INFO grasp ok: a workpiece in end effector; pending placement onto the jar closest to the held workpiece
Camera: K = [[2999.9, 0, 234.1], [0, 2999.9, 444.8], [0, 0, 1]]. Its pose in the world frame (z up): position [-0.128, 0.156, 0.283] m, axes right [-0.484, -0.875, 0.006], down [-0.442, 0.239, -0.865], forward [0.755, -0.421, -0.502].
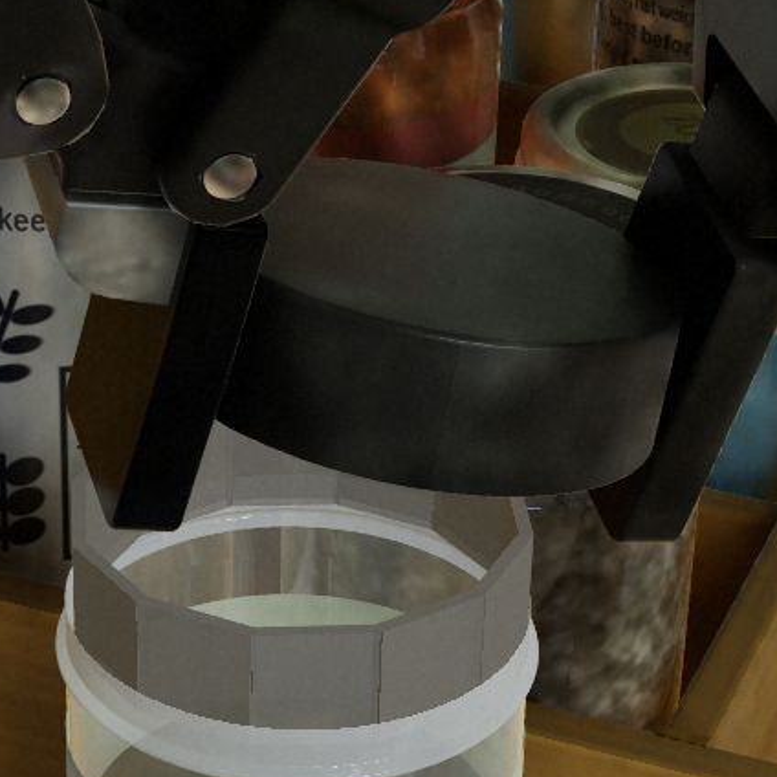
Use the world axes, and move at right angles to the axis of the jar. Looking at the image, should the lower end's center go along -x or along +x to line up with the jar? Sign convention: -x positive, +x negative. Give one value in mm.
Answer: 7.5
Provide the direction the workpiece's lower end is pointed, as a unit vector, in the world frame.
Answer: [-0.03, 0.21, -0.98]
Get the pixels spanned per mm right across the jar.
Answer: 10.3
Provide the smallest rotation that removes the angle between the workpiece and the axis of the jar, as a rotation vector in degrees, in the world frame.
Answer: [-12, -2, 0]
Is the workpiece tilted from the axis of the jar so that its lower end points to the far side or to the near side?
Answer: near side
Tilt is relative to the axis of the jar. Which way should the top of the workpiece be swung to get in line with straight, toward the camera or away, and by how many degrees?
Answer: Toward the camera, 8°
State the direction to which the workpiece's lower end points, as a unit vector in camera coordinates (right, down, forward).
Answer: [-0.17, 0.91, 0.38]
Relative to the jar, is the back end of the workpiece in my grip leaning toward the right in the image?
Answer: Yes
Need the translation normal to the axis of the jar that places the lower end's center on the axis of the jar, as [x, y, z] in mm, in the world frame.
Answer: [-7.5, 16.1, 0.0]
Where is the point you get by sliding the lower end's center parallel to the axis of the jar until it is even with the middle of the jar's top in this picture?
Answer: [400, 434]
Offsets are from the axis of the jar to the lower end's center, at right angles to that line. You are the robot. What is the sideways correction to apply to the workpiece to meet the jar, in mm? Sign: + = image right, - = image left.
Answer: -9.7 mm
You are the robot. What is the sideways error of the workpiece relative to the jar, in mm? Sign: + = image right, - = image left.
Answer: +9.7 mm
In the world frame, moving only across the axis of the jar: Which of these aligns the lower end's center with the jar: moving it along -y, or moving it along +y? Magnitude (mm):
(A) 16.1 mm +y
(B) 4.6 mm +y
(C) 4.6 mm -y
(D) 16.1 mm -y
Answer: A
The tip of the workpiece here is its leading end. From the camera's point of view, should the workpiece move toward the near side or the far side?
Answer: Toward the near side.
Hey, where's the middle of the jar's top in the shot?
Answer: [299, 507]
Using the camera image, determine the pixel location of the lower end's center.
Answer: [402, 387]
